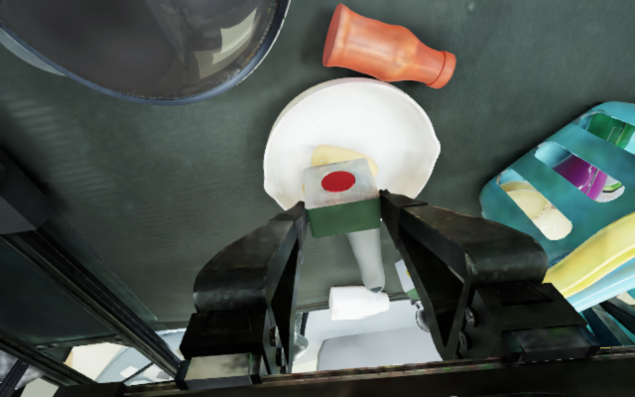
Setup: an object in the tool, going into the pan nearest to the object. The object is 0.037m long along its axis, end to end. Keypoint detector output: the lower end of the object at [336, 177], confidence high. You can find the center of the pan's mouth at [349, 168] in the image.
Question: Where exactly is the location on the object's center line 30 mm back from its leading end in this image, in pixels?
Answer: [343, 210]
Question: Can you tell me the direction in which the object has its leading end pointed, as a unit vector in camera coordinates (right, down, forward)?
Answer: [-0.06, -0.63, 0.77]
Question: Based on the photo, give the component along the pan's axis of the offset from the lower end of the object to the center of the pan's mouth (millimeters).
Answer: 22 mm
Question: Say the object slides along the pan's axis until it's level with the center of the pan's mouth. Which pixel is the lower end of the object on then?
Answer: [332, 157]
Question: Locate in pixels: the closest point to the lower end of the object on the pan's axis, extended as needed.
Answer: [355, 188]
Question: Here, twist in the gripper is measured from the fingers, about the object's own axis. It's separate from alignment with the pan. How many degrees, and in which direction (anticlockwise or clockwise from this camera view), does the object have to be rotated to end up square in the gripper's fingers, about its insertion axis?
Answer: 4°, clockwise
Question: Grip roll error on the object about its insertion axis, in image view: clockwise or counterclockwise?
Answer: counterclockwise
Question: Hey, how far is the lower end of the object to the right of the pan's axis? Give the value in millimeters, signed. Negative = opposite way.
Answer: -9
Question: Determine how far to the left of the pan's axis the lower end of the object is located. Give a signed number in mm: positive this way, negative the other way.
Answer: +9
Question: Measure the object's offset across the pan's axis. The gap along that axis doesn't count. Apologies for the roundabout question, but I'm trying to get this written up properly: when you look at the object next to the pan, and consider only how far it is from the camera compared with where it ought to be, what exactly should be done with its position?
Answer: Move it farther from the camera
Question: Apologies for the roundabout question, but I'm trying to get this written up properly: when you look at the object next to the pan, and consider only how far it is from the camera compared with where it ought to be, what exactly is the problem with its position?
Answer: It's too close to the camera
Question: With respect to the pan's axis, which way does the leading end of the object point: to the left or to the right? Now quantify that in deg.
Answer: 0°
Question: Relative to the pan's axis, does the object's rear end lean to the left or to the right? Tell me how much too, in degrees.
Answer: 0°
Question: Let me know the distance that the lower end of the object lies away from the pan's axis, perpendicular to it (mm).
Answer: 15 mm
